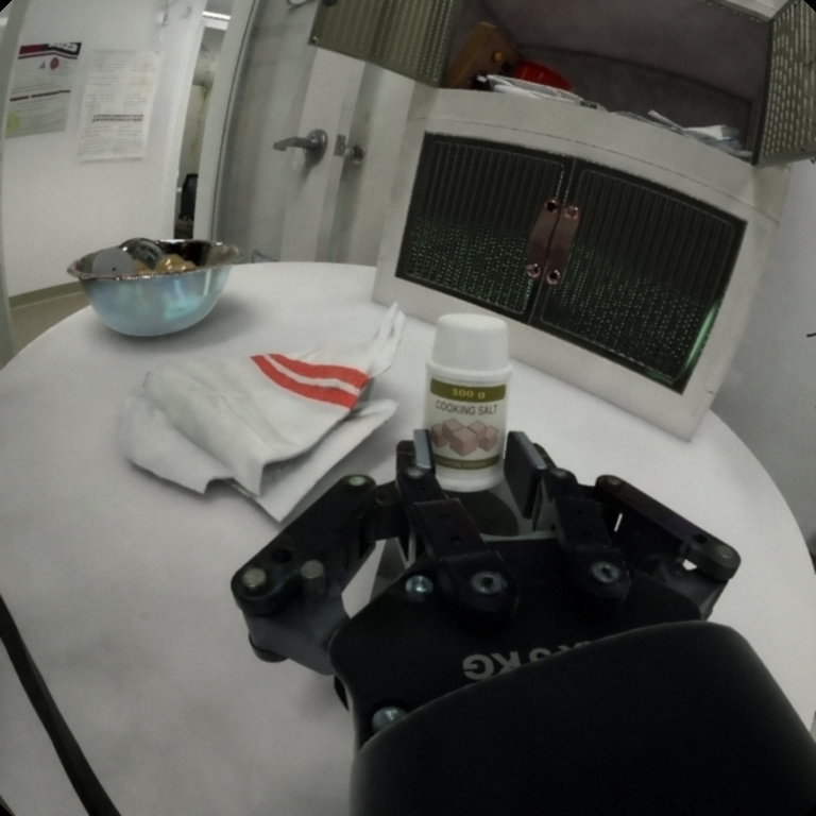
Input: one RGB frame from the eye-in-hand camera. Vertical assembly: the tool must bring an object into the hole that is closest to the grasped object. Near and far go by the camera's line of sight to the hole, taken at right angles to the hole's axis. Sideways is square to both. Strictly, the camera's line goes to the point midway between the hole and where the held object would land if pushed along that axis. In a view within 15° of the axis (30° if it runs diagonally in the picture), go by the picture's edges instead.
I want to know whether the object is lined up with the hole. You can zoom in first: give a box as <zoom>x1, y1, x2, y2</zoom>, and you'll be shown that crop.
<zoom>270, 300, 680, 710</zoom>
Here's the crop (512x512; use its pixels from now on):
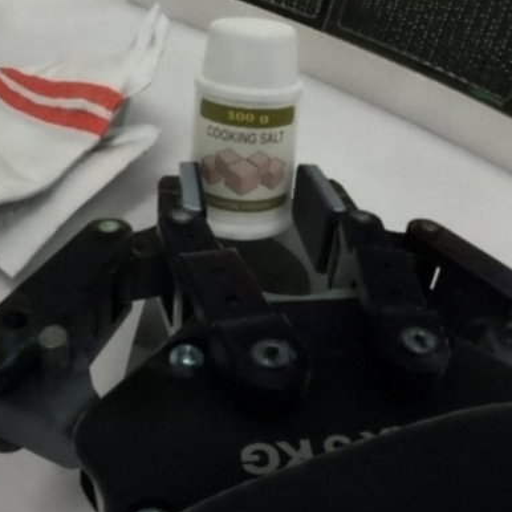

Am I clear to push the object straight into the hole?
No. Tilt the object's top 11.8 degrees right and 6.4 degrees toward the camera, pivoting on its lower end. Shift the object 1.43 cm right and 1.05 cm toward the camera. Then push it straight in.

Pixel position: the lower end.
[236, 209]

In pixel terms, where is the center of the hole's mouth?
[251, 273]

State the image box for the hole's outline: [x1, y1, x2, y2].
[189, 230, 310, 323]

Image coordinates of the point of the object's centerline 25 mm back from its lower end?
[242, 148]

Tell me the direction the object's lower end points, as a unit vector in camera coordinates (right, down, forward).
[-0.04, 0.93, 0.36]

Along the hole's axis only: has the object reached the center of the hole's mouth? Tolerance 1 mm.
no

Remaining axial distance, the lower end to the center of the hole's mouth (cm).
1.83 cm

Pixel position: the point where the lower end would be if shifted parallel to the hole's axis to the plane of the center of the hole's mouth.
[224, 243]

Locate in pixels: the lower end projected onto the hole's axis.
[266, 238]
